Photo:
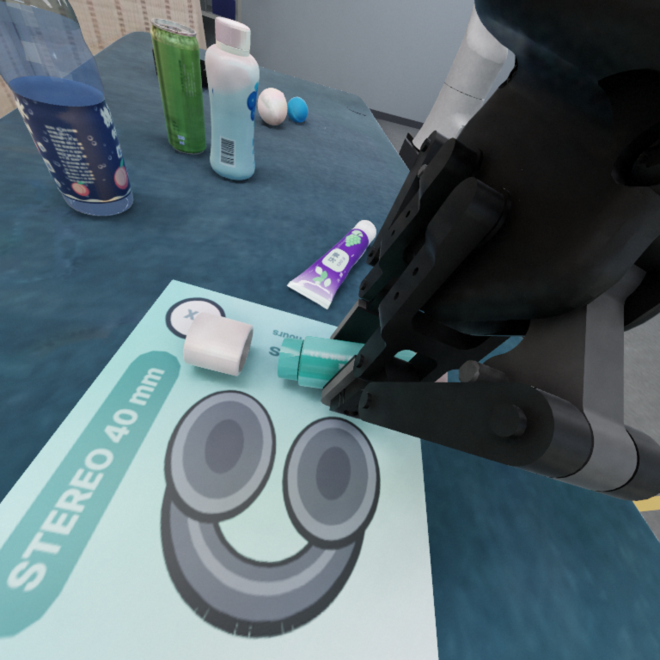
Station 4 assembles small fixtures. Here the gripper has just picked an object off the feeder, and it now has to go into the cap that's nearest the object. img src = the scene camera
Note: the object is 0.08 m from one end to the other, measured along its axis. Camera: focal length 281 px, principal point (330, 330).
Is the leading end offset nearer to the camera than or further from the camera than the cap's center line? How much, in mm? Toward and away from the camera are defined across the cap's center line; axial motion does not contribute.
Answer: Can't tell exactly from this view: somewhere between 0.0 mm and 17.0 mm further. A closer look or another angle would help.

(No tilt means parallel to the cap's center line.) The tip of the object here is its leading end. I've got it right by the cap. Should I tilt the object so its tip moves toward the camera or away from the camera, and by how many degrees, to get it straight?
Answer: Tip toward the camera, 10°

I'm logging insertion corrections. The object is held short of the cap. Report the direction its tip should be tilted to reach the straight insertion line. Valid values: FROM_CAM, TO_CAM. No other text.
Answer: TO_CAM

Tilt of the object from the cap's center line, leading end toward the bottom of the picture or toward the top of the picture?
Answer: Down

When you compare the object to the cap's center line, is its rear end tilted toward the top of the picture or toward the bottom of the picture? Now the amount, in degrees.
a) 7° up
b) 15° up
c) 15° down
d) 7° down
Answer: a

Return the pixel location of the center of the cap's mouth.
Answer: (246, 350)

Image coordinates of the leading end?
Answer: (282, 357)

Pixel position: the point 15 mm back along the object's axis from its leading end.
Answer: (311, 361)

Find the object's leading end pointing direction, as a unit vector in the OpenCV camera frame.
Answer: [-0.99, -0.14, 0.02]

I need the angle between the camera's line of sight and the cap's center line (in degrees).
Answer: 83°

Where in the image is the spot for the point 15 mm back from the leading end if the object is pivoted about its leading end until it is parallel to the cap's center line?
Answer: (310, 364)

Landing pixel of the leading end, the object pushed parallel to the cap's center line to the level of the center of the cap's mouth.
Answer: (247, 348)
